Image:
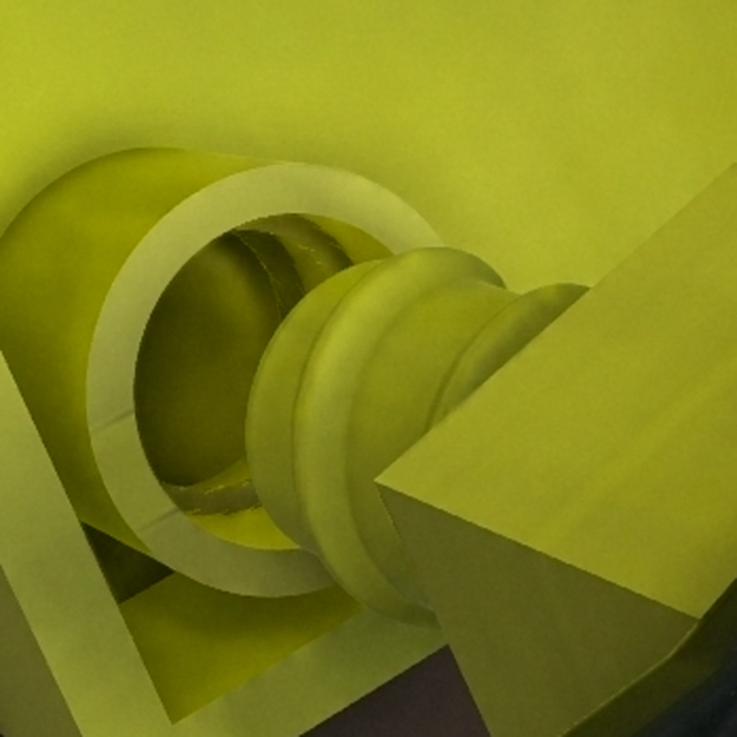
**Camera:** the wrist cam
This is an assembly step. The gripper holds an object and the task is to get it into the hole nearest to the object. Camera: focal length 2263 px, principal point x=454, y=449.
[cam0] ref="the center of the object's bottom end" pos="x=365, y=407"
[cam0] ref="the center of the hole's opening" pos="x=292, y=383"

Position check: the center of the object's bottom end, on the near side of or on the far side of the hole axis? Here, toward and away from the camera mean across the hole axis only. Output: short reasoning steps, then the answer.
Leading end at x=365, y=407, hole at x=292, y=383
Gap along the axis ≈ 16.5 mm
Pushed straight in, it lands at x=259, y=374
Its miss has a component of 34.3 px to the near side
Scale that way ≈ 12.3 px/mm
Offset = 34.3 / 12.3 = 2.8 mm
Answer: near side
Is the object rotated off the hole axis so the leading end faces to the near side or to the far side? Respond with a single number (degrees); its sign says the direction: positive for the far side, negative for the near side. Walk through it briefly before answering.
Leading end at x=365, y=407
30 mm back along its center line: x=698, y=537
If it were straight, that would be at x=621, y=487
The difference has a component of 98.3 px to the far side
At about 14.3 px/mm, that's 98.3 / 14.3 = 6.9 mm
Its rear end leans asin(6.9 / 30) = 13° that way, so its leading end points to the near side
Answer: -13
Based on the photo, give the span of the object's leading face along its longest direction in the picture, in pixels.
307 px
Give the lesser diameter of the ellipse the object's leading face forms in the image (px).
230 px
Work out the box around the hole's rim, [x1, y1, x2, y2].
[135, 214, 437, 549]
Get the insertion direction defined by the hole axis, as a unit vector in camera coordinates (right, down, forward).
[-0.50, -0.16, 0.85]
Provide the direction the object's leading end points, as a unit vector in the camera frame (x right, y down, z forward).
[-0.66, -0.26, 0.71]
